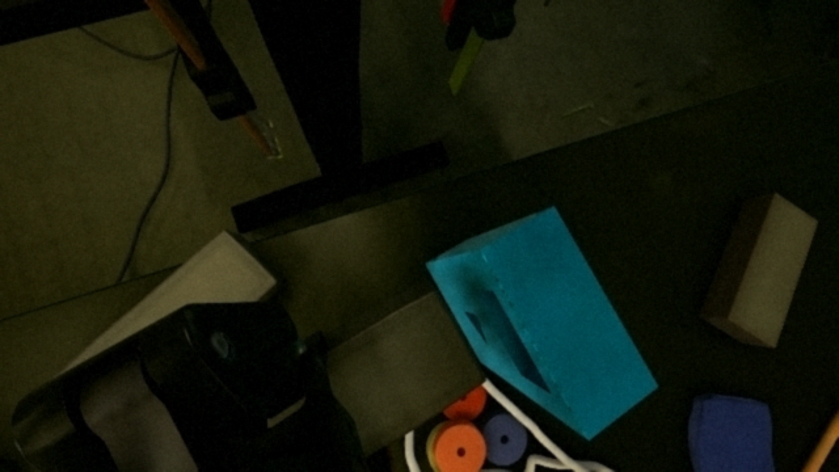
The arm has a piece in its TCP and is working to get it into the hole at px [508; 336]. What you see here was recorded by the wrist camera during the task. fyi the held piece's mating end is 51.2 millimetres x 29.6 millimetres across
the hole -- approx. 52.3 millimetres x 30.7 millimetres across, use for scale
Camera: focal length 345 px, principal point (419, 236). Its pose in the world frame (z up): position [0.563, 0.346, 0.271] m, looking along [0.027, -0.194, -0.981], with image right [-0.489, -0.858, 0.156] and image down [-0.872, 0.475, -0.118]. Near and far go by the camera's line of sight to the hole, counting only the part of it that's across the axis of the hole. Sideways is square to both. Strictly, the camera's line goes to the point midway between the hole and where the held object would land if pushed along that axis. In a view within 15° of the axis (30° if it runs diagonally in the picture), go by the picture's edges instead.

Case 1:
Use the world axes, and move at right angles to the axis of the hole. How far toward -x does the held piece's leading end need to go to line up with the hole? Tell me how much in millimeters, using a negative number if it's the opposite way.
18.1
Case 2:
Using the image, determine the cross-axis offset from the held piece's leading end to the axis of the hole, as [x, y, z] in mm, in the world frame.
[-18.1, 0.0, 1.9]
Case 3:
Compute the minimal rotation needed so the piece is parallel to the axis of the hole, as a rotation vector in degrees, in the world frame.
[4, 0, 0]
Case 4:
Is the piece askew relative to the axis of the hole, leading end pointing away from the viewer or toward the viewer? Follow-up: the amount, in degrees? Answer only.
toward, 4°
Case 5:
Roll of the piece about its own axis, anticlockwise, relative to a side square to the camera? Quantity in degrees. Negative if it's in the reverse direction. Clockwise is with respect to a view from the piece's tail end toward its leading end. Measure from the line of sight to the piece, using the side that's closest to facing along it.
-23
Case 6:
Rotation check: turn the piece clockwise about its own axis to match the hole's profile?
no
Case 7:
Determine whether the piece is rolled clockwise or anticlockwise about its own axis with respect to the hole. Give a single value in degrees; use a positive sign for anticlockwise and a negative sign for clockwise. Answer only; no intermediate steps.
-10
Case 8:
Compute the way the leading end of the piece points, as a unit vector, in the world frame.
[0.01, -1.00, 0.07]
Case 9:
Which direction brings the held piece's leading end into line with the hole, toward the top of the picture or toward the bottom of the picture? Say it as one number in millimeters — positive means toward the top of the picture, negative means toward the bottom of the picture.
-17.8
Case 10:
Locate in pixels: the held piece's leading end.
(455, 324)
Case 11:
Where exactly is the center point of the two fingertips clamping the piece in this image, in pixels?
(334, 394)
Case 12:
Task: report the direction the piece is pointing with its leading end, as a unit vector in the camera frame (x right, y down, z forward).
[0.86, -0.49, 0.12]
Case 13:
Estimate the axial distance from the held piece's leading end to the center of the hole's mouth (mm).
19.7 mm
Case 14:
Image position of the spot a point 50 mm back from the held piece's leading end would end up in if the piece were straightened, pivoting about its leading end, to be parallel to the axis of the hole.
(362, 382)
